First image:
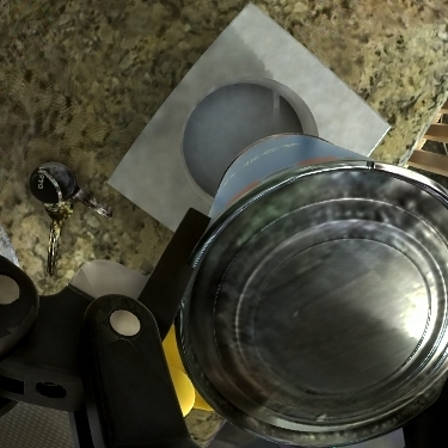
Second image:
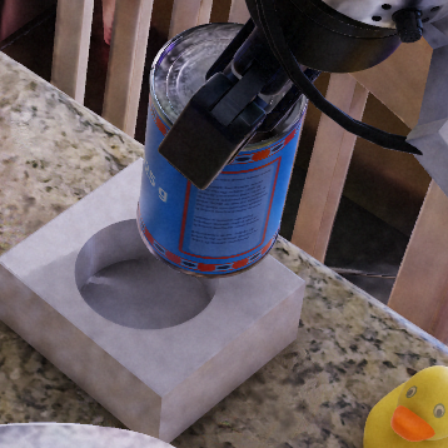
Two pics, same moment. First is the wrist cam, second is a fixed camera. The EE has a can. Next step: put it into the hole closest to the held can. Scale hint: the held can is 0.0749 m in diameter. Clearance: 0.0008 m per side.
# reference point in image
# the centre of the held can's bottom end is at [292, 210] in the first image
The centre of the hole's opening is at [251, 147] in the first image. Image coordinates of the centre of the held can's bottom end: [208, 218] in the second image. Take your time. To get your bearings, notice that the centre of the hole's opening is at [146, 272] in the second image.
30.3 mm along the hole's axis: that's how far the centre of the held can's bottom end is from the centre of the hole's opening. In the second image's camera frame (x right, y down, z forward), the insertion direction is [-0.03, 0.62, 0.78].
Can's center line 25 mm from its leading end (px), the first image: [298, 225]
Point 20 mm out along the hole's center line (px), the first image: [256, 149]
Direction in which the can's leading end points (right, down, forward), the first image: [-0.19, -0.21, 0.96]
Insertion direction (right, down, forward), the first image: [-0.30, -0.18, 0.94]
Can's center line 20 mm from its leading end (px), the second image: [211, 196]
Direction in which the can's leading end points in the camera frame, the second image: [-0.05, 0.52, 0.85]
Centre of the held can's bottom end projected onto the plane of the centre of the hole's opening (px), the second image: [204, 255]
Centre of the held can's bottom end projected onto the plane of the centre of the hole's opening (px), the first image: [280, 199]
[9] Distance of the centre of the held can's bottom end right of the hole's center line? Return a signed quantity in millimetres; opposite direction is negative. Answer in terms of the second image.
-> 29.8
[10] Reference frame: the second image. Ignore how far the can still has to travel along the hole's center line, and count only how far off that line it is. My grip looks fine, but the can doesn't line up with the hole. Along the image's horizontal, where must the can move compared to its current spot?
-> To the left of it.
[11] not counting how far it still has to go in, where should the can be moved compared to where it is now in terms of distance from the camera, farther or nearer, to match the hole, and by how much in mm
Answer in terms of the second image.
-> nearer, 14.9 mm
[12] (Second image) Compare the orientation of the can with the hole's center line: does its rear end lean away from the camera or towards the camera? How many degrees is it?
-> 7° towards
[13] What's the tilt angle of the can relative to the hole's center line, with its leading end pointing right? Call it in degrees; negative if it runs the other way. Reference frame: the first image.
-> 7
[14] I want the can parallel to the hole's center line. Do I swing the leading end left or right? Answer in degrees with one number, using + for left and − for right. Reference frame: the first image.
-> 7
